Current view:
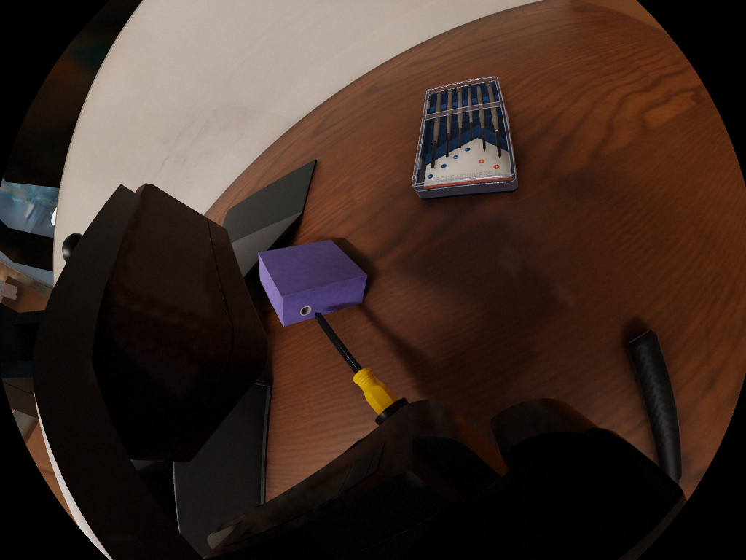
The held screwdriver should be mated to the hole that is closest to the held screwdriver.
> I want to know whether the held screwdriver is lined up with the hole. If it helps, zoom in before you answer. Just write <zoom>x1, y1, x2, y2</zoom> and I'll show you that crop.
<zoom>260, 280, 360, 380</zoom>
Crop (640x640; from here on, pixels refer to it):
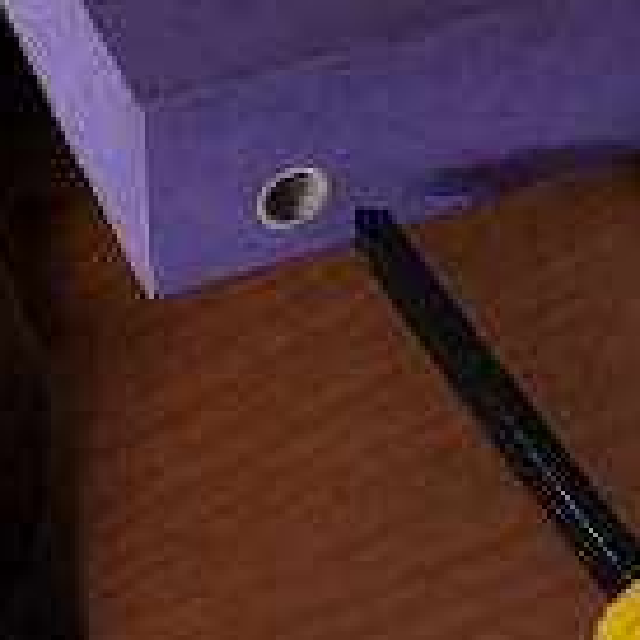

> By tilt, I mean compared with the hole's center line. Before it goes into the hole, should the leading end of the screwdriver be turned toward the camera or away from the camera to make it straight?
away

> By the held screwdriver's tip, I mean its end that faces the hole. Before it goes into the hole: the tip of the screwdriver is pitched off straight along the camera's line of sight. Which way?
Toward the lens

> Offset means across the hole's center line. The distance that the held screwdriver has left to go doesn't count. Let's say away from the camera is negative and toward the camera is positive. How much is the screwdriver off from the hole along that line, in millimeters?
-2.8 mm

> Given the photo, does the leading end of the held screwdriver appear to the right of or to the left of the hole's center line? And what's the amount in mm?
Right, 4.3 mm

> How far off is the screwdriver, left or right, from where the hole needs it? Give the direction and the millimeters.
4.3 mm right
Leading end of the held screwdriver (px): (359, 212)
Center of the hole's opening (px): (293, 197)
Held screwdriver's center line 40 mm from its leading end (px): (597, 534)
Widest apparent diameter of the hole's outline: 64 px
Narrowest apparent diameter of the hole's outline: 43 px
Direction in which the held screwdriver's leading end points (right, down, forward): [-0.59, -0.57, 0.58]
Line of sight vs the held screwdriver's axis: 52°
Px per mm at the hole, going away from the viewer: 7.3
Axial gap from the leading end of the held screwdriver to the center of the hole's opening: 3.6 mm
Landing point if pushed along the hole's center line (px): (342, 188)
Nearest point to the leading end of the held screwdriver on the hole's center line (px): (309, 222)
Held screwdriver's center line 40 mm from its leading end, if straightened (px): (588, 530)
